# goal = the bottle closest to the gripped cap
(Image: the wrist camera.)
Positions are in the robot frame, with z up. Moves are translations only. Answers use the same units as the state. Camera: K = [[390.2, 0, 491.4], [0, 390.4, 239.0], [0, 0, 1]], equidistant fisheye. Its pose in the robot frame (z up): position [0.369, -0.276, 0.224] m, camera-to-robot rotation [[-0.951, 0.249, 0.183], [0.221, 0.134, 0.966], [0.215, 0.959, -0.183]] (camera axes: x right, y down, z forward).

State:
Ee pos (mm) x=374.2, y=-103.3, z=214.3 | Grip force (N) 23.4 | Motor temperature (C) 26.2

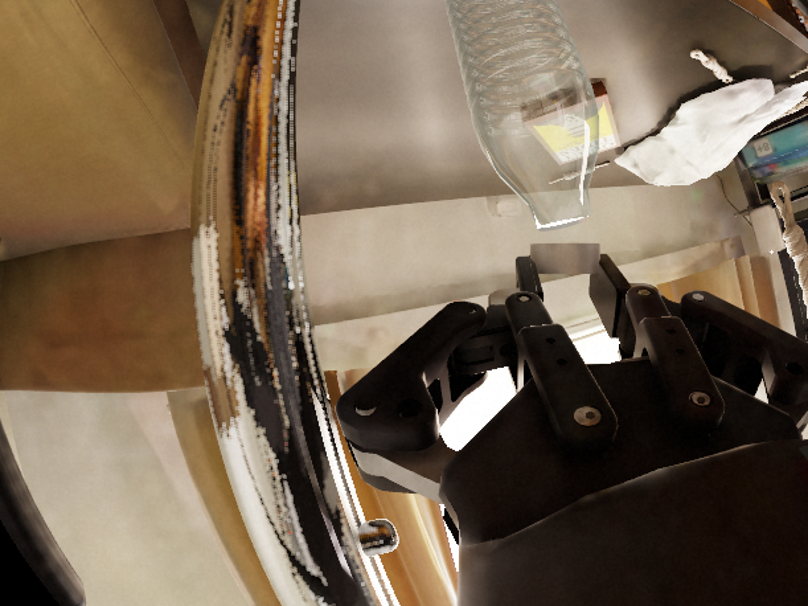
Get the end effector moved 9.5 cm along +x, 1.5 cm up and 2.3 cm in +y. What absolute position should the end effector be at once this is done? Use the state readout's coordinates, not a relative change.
x=469.2, y=-80.3, z=229.3
